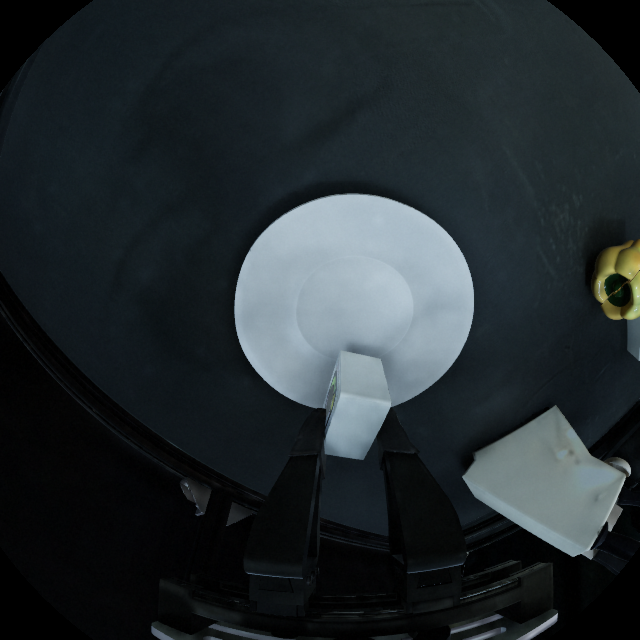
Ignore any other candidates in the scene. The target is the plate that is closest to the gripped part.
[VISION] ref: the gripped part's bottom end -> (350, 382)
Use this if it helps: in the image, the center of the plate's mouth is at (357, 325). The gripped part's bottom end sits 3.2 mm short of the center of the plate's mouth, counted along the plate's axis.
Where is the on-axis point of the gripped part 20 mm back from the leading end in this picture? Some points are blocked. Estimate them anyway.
(351, 406)

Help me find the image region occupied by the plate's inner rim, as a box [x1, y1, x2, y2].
[239, 201, 470, 409]

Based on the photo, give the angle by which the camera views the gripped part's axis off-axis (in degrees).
35.6

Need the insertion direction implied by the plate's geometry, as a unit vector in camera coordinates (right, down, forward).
[0.04, -0.47, 0.88]

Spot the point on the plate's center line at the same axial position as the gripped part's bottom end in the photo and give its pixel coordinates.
(357, 329)

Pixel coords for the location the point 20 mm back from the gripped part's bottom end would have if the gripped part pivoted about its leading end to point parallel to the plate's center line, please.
(352, 409)

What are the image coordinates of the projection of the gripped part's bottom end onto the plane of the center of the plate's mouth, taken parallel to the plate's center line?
(350, 378)

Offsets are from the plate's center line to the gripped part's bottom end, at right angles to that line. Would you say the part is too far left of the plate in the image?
Yes

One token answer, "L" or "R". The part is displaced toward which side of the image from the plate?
L

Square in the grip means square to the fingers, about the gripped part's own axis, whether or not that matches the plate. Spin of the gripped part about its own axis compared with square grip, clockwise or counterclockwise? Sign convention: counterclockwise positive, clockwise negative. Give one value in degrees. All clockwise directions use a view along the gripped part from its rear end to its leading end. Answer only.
-17.9

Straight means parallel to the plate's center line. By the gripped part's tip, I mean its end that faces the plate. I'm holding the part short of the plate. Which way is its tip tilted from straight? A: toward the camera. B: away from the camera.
B

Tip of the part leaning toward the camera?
No

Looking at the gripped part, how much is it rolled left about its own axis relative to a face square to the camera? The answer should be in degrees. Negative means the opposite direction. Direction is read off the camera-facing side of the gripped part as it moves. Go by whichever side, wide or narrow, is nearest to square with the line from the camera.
-18.5

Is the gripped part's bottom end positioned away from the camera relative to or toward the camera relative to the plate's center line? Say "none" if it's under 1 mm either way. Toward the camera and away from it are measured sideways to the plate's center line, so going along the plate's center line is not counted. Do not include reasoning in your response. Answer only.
away

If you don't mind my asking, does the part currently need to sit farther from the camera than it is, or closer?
closer
